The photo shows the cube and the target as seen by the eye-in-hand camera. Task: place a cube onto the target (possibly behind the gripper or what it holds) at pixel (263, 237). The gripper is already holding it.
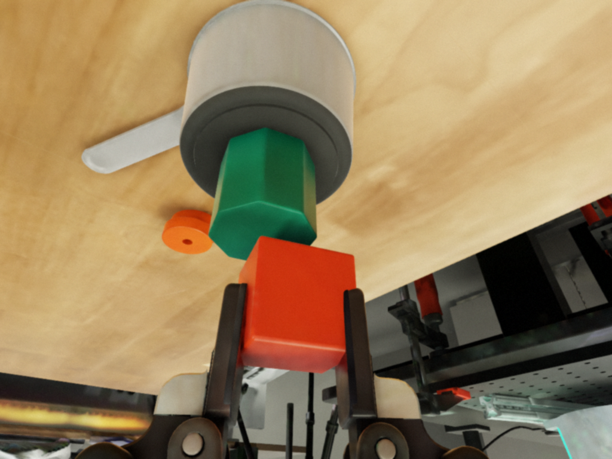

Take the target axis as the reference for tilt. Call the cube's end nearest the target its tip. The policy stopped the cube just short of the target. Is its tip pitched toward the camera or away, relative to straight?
Its tip is pitched toward the camera.

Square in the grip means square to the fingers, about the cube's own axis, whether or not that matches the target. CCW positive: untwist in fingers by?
+17°

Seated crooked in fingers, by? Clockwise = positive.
+17°

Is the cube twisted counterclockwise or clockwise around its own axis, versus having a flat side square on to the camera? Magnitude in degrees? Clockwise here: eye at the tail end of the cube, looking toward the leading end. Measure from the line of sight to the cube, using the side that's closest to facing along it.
clockwise, 19 deg
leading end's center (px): (294, 263)
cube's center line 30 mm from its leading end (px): (292, 349)
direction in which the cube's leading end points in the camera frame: [0.01, -0.83, 0.56]
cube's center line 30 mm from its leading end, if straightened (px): (293, 348)
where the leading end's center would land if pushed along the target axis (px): (295, 238)
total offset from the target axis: 12 mm
